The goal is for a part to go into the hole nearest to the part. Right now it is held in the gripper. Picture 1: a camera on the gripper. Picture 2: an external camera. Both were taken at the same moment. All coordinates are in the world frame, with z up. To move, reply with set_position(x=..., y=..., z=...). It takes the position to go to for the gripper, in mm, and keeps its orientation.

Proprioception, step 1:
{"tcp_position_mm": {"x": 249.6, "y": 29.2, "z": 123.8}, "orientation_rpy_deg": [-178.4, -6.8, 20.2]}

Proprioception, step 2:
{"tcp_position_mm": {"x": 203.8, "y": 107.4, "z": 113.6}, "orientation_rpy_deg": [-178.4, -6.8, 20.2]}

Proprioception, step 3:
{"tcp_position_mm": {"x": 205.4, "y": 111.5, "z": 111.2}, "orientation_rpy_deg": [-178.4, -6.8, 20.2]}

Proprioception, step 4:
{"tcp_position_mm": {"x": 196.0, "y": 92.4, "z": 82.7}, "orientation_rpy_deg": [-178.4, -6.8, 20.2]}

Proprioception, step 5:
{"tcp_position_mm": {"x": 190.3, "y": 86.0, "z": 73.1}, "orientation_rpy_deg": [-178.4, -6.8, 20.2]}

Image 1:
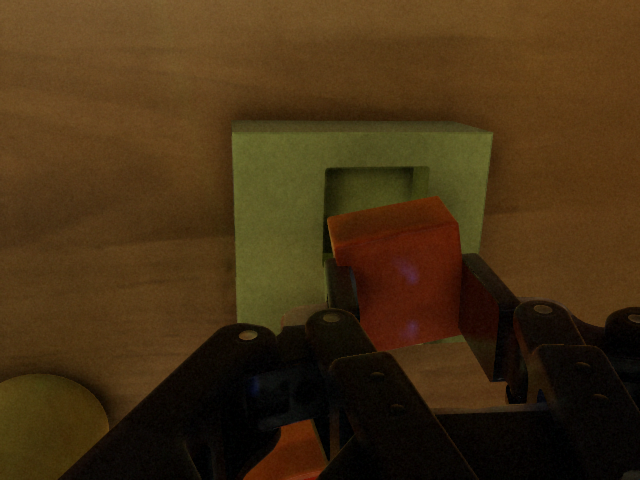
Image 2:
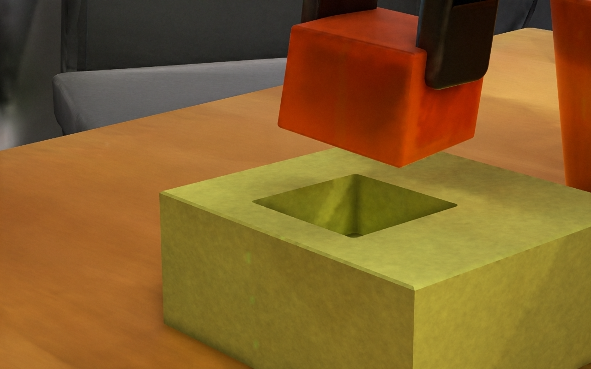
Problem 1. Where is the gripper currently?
{"x": 190.3, "y": 86.0, "z": 73.1}

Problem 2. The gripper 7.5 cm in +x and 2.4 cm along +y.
set_position(x=265.3, y=110.0, z=73.1)
